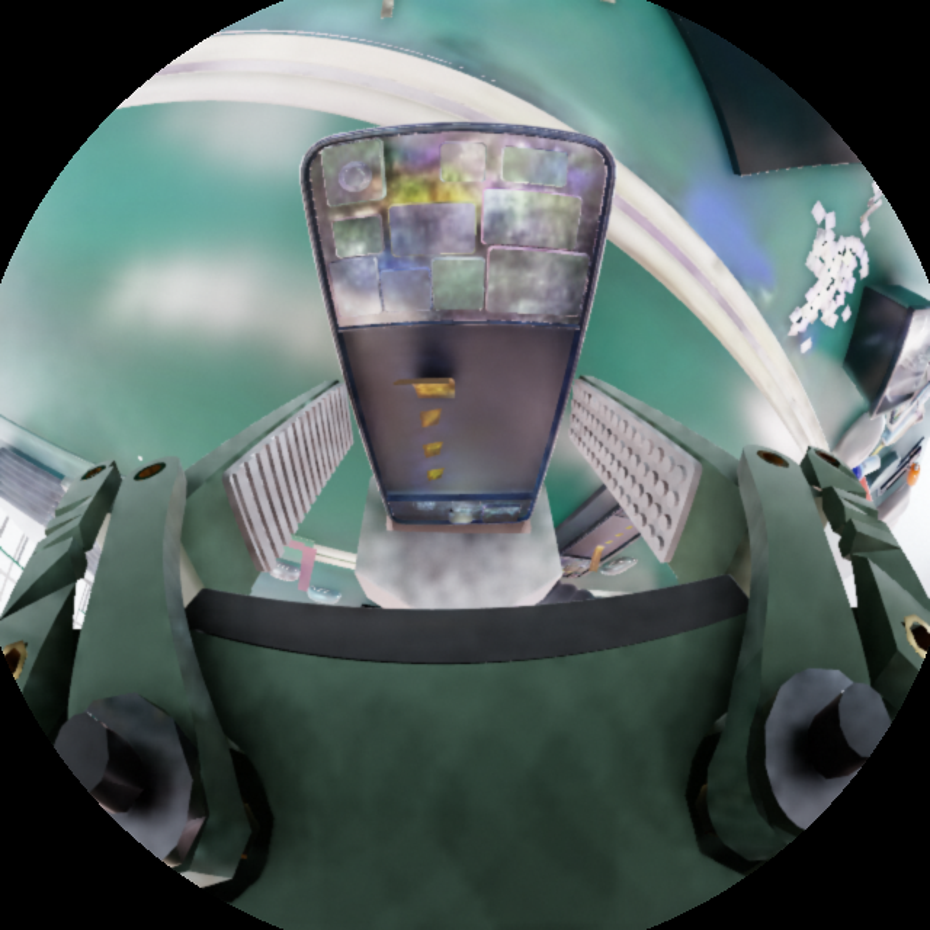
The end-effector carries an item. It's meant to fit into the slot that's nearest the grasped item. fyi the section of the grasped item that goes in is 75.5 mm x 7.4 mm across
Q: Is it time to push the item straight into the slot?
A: No. Swing the item's back end 4° right and 4° farther from the camera, pivoting on its leading end. Then push it straight in.

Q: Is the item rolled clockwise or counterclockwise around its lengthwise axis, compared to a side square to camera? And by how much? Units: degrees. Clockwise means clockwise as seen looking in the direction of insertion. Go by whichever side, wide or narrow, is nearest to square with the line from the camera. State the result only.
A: 0°

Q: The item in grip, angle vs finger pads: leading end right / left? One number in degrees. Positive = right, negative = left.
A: 0
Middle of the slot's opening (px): [459, 523]
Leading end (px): [460, 520]
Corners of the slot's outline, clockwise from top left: [387, 512], [529, 516], [532, 533], [385, 530]
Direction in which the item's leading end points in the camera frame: [-0.01, 0.62, 0.79]
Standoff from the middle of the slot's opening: 3.7 mm
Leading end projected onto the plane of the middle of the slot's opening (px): [460, 523]
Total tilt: 5°
